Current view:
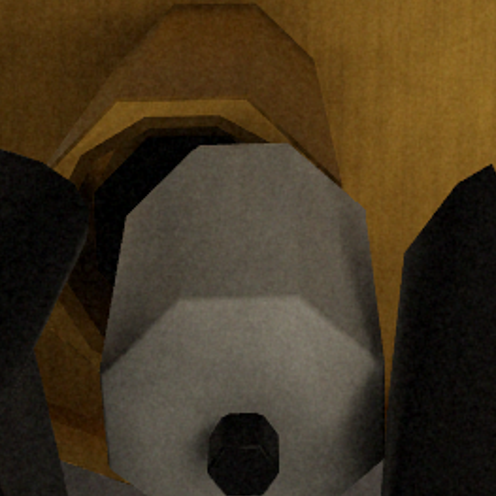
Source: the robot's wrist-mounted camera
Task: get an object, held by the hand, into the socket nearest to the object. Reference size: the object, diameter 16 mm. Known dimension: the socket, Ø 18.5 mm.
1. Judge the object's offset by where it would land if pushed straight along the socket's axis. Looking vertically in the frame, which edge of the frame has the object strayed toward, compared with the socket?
The top edge
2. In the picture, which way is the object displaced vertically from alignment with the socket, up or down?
Up
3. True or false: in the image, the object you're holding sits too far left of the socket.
False
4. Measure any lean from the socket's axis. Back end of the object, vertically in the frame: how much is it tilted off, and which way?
14.2°, down
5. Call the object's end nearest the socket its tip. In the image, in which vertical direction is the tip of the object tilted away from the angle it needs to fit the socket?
Up
